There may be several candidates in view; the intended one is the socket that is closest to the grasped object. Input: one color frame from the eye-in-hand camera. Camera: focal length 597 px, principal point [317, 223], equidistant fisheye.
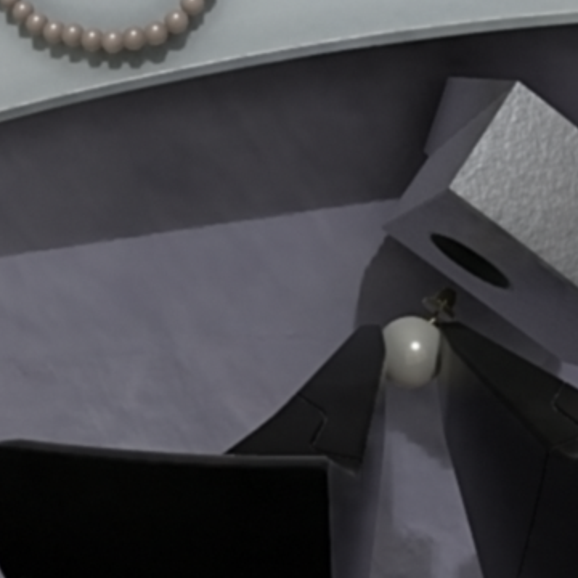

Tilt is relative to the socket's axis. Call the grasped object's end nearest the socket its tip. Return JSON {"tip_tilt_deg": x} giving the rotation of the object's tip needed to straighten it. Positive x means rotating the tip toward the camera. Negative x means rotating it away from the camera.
{"tip_tilt_deg": 6}

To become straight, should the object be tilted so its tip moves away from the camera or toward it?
It should be tilted so its tip moves toward the camera.

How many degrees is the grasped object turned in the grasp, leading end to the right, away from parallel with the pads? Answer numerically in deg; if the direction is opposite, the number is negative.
36

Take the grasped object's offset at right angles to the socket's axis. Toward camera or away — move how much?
6.3 mm toward the camera.

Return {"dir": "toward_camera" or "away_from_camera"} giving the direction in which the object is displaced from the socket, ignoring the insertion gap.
{"dir": "away_from_camera"}

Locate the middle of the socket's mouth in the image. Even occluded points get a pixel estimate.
[469, 261]

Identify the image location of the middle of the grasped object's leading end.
[452, 289]

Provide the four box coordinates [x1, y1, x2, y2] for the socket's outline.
[430, 233, 510, 288]

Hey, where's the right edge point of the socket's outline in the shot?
[509, 288]

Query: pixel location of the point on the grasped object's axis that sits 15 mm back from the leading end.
[407, 356]

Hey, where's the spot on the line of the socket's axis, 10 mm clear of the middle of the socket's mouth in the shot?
[438, 308]

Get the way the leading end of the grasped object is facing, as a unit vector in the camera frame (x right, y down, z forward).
[0.58, -0.78, 0.22]

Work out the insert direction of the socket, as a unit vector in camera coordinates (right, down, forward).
[0.58, -0.81, 0.12]

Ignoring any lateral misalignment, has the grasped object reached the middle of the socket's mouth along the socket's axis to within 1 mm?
no

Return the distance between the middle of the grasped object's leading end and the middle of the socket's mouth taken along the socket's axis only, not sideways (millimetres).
5.0

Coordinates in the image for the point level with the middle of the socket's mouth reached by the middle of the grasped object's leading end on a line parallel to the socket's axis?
[466, 267]

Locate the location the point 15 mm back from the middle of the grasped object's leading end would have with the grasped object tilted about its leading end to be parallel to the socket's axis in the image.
[406, 356]
